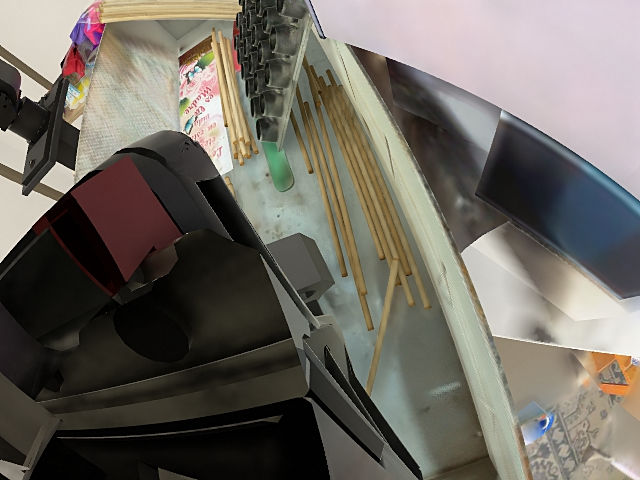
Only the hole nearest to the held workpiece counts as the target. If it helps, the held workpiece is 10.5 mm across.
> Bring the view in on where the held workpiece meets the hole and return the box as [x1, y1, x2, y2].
[230, 250, 330, 350]
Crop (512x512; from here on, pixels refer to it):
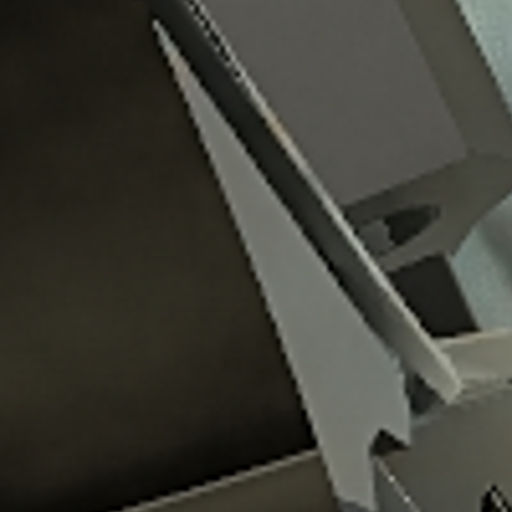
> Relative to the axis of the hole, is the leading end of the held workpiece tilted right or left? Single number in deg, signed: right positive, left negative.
0
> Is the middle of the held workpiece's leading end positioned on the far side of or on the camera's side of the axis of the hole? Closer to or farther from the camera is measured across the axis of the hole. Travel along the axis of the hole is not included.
Camera's side
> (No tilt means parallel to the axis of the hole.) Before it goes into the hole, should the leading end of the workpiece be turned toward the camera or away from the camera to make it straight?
away
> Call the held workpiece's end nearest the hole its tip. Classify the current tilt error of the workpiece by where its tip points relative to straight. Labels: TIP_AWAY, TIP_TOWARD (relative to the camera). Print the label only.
TIP_TOWARD
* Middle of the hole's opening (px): x=369, y=241
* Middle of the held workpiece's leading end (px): x=388, y=278
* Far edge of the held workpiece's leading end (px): x=390, y=282
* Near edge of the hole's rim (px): x=362, y=225
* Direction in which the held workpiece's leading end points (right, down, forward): [-0.42, -0.88, 0.23]
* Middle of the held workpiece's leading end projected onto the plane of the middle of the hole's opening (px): x=361, y=217
